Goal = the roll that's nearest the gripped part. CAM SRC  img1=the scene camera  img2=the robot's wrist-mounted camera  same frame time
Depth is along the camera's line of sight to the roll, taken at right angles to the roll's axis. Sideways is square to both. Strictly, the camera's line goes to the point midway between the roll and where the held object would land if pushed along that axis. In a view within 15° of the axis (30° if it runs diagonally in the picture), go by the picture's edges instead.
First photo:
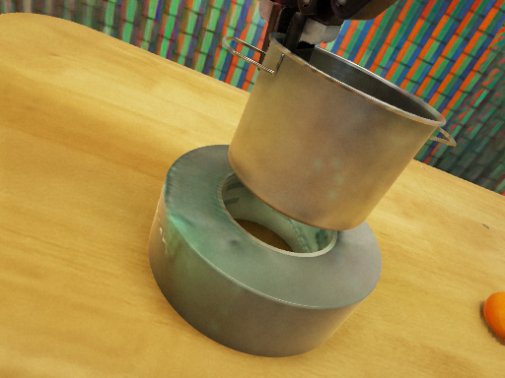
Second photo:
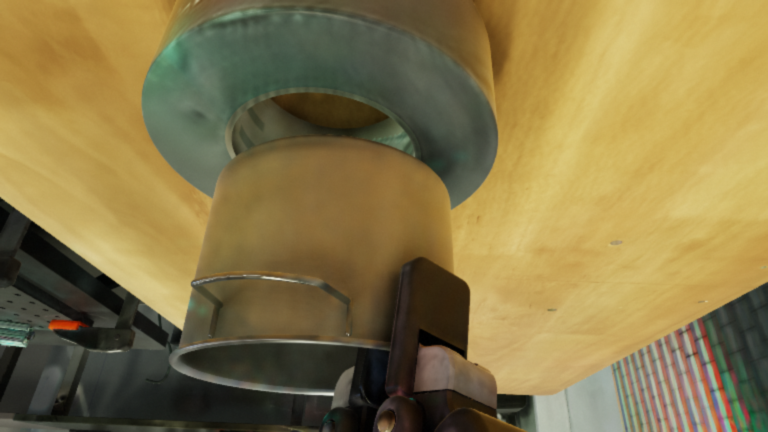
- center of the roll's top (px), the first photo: [279, 206]
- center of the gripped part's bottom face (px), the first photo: [296, 180]
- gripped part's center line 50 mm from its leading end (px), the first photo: [338, 106]
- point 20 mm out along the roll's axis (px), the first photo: [292, 181]
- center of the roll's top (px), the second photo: [324, 157]
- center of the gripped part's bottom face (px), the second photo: [335, 199]
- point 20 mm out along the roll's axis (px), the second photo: [319, 198]
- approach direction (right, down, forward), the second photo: [0.04, -0.87, 0.49]
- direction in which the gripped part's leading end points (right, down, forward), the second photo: [0.02, -0.88, 0.47]
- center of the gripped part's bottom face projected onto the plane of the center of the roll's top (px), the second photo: [339, 162]
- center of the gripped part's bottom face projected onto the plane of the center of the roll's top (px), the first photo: [284, 203]
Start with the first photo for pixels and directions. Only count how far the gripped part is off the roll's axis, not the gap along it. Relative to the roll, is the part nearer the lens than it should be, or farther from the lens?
Farther
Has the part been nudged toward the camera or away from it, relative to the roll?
Away from it
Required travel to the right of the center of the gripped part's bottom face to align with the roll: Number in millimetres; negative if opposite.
-1.6
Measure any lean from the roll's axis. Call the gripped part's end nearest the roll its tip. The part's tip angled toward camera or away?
toward
